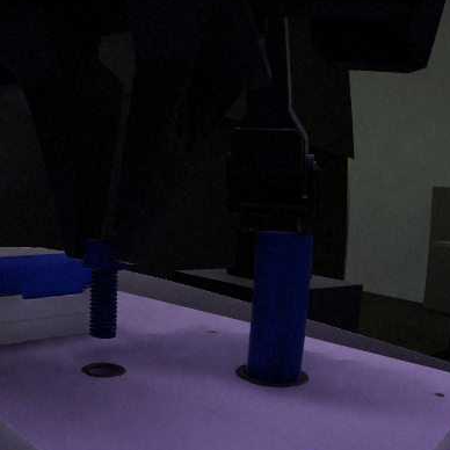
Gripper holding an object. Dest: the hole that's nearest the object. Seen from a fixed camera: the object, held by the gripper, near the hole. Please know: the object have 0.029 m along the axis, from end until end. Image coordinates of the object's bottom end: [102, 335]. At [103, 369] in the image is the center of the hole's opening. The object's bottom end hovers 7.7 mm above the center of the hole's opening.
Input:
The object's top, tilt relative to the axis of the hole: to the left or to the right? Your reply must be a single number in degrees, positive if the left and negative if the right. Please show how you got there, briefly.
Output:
Bottom at [102, 335]
20 mm back along its center line: [105, 269]
If it were straight, that would be at [104, 269]
The difference has a component of 1.6 px to the right
At about 3.41 px/mm, that's 1.6 / 3.41 = 0.5 mm
Its top leans asin(0.5 / 20) = 1° that way, so its bottom points to the left
Final answer: -1

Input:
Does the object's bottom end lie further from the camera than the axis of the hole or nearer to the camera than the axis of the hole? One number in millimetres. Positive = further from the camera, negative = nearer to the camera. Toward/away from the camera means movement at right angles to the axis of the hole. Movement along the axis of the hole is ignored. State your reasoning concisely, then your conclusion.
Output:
Bottom at [102, 335], hole at [103, 369]
Gap along the axis ≈ 7.7 mm
Pushed straight in, it lands at [102, 360]
Its miss has a component of 9.4 px further from the camera
Scale that way ≈ 1.05 px/mm
Offset = 9.4 / 1.05 = 9.0 mm
Final answer: 9.0

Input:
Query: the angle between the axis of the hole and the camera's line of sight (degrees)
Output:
71 degrees

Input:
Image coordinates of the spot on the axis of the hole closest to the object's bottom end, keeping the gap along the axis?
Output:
[104, 344]
